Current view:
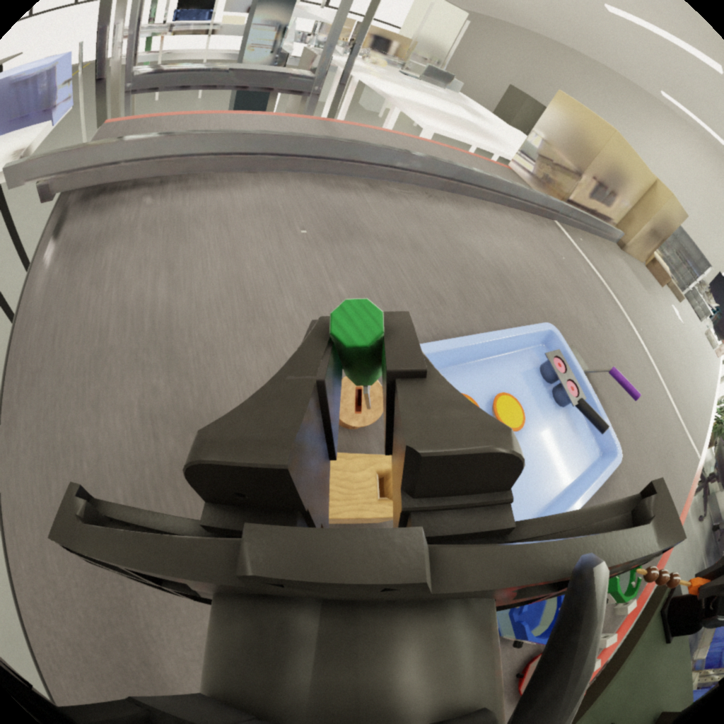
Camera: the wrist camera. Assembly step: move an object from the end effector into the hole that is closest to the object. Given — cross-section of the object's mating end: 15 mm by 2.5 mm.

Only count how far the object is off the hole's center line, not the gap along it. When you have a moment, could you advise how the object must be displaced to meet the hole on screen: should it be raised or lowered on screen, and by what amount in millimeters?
Lowered, 4.4 mm
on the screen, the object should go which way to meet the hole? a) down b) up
a
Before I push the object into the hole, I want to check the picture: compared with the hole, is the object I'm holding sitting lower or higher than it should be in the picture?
higher
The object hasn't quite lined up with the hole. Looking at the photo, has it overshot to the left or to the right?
It has overshot to the right.
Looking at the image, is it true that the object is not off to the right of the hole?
No
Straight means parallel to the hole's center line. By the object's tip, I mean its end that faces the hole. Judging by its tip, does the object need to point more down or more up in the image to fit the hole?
up
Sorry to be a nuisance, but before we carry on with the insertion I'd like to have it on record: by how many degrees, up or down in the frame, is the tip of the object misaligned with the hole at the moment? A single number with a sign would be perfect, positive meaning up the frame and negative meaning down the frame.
-15°
